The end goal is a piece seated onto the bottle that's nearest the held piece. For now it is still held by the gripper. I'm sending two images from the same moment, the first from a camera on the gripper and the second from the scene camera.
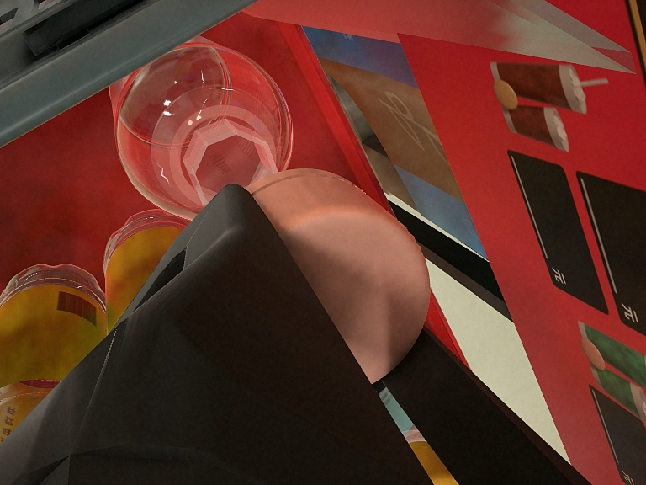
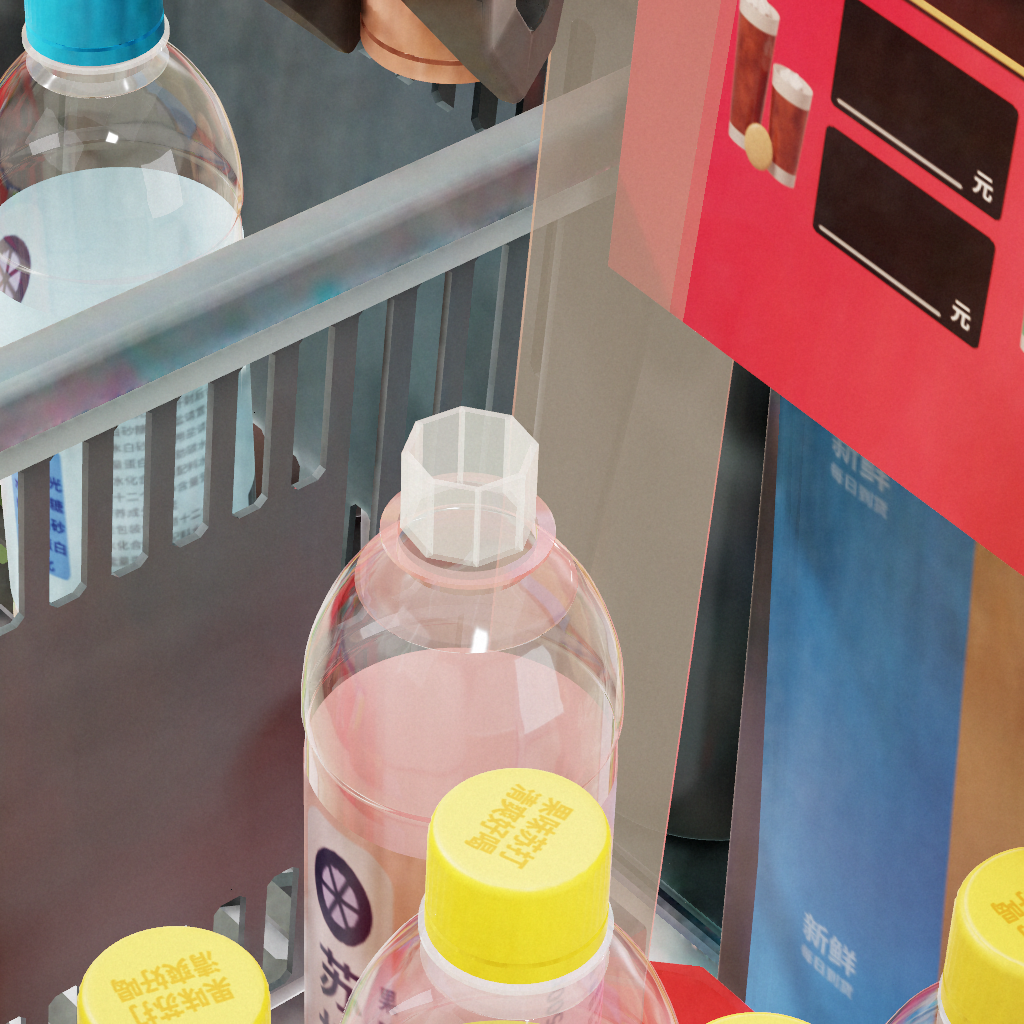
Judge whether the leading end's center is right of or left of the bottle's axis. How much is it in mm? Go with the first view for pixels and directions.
4.1 mm left
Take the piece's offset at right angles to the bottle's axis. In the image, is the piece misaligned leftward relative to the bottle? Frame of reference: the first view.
Yes
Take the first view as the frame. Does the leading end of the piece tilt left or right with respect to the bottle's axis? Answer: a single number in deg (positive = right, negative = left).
0
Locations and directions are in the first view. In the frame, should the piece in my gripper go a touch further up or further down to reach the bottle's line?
down
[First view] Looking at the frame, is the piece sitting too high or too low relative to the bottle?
Too high
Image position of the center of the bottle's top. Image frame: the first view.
(235, 173)
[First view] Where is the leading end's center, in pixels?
(299, 258)
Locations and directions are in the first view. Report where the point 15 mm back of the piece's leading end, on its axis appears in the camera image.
(325, 294)
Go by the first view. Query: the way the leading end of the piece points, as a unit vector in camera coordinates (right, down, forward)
[-0.28, -0.32, 0.91]
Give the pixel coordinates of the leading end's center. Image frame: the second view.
(450, 33)
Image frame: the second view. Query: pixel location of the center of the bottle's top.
(470, 448)
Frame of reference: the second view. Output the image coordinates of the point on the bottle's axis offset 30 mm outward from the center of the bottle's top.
(474, 312)
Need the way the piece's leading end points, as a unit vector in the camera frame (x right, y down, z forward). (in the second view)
[-0.02, 0.77, 0.64]
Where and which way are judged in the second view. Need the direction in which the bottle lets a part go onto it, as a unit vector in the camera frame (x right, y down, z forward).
[-0.03, 0.77, 0.64]
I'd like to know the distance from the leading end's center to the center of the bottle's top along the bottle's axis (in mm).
83.1
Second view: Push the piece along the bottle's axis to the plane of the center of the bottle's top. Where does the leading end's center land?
(440, 428)
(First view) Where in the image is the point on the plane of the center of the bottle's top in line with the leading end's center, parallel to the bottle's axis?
(218, 151)
